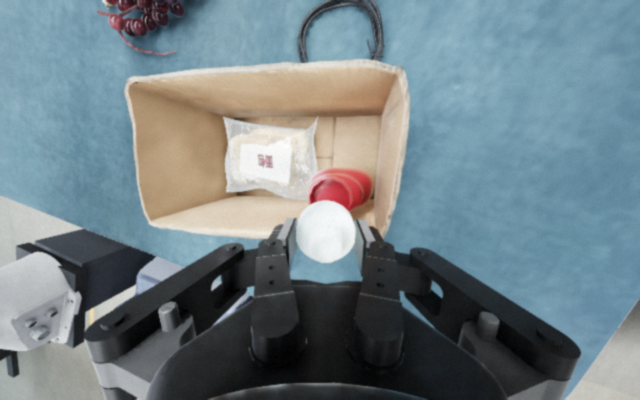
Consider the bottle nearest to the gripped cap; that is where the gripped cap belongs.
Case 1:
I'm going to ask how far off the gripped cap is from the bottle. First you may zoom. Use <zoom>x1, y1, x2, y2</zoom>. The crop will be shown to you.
<zoom>230, 150, 390, 310</zoom>
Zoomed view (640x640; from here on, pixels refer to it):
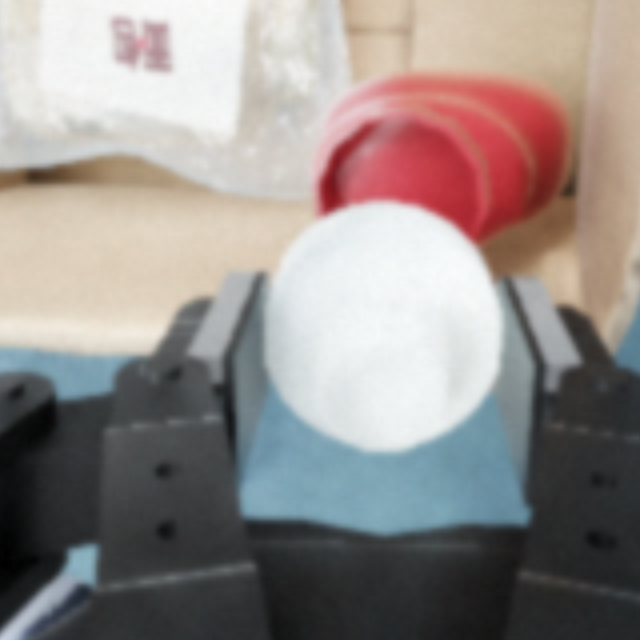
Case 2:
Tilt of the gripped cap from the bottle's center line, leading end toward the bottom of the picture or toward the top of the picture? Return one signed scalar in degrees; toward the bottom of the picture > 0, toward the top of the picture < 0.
-4.0
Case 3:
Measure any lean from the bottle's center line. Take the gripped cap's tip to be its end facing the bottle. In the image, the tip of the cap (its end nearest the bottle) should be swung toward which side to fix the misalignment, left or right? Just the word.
right
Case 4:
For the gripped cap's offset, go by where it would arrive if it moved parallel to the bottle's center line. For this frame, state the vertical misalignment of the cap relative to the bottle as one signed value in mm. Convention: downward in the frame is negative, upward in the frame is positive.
-17.9 mm
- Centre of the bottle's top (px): (397, 198)
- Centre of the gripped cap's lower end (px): (382, 308)
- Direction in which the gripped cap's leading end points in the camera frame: [0.02, -0.25, 0.97]
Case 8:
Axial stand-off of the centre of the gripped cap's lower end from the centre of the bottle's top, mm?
Can't tell exactly from nearly end-on: about 8 to 26 mm. A side view would help.
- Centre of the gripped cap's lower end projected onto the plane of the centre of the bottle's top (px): (396, 285)
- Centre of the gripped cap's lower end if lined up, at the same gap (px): (383, 214)
